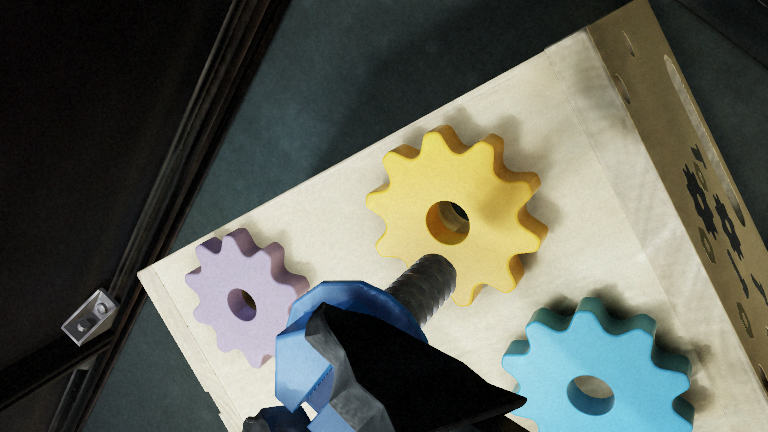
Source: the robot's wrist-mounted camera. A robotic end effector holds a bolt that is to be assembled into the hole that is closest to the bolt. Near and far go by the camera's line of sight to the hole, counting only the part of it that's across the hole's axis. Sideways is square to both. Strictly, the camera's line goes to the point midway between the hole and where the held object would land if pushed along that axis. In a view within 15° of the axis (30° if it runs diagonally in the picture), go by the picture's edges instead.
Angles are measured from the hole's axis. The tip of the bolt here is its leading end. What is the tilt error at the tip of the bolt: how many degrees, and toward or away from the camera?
3° away from the camera
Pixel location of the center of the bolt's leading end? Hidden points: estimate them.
(437, 271)
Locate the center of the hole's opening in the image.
(447, 223)
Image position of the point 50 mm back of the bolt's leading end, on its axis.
(348, 360)
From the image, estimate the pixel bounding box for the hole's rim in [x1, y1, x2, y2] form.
[426, 201, 469, 244]
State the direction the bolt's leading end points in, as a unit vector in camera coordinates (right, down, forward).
[0.43, -0.29, 0.86]
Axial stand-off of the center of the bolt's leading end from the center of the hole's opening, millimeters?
18 mm
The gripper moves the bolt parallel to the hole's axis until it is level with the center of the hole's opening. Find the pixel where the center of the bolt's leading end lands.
(461, 246)
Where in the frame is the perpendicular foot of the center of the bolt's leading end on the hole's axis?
(422, 246)
